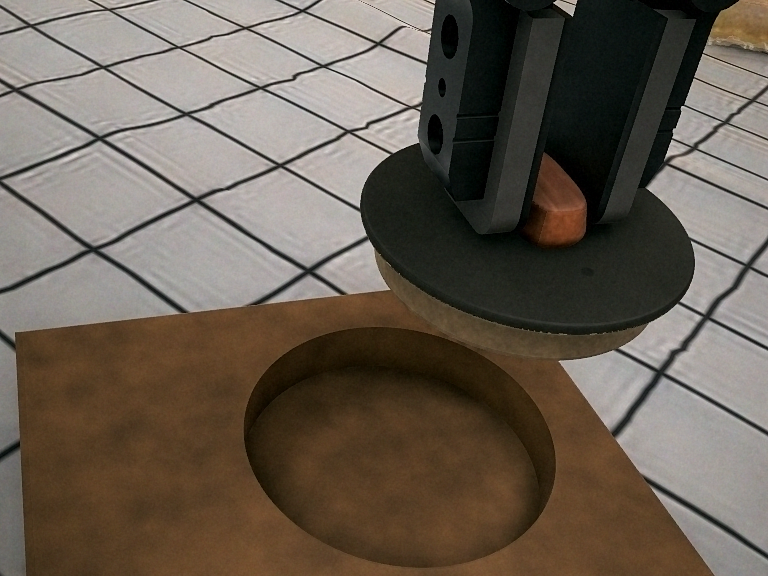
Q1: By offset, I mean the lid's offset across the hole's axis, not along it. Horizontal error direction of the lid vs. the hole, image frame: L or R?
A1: R
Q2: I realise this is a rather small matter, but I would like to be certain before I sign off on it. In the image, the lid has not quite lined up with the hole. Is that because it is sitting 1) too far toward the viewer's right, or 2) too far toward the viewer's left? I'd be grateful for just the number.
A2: 1
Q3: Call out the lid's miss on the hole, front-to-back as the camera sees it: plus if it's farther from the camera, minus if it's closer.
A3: +16.9 mm
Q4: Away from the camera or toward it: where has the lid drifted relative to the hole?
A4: Away from it
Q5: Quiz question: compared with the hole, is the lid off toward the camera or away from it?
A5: Away from it
